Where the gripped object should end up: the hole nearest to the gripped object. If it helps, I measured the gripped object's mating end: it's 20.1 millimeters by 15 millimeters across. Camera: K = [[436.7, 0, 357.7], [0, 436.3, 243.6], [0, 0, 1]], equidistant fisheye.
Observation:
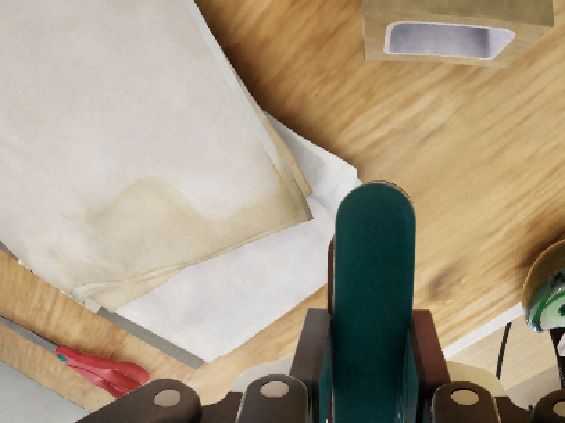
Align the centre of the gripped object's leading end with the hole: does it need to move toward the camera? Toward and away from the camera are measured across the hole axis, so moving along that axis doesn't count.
Yes

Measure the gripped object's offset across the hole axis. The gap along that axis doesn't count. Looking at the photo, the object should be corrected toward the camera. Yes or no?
Yes

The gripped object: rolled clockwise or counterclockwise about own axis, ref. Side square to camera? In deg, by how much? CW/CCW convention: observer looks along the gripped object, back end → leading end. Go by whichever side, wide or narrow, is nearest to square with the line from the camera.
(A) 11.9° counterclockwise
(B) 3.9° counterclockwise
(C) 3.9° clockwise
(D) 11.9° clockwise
B

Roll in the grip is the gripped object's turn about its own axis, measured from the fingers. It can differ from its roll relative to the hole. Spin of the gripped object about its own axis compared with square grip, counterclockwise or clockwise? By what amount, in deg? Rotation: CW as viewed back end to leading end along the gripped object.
Counterclockwise, 5.4°

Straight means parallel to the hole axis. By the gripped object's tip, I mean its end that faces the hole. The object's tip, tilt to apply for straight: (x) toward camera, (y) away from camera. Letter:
y

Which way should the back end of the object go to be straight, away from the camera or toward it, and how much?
Toward the camera, 4.2 degrees.

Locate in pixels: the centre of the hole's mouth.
[446, 41]

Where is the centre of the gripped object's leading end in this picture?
[377, 181]

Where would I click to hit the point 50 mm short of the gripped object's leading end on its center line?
[373, 363]

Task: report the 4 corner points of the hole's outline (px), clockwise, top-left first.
[392, 22], [514, 31], [488, 58], [388, 52]

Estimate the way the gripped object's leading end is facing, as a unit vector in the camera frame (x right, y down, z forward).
[0.01, -0.98, -0.19]

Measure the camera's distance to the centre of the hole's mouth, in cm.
10.2 cm

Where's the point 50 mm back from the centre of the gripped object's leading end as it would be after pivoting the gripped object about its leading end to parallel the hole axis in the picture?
[373, 369]

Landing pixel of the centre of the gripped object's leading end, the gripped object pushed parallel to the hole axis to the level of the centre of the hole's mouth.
[379, 59]
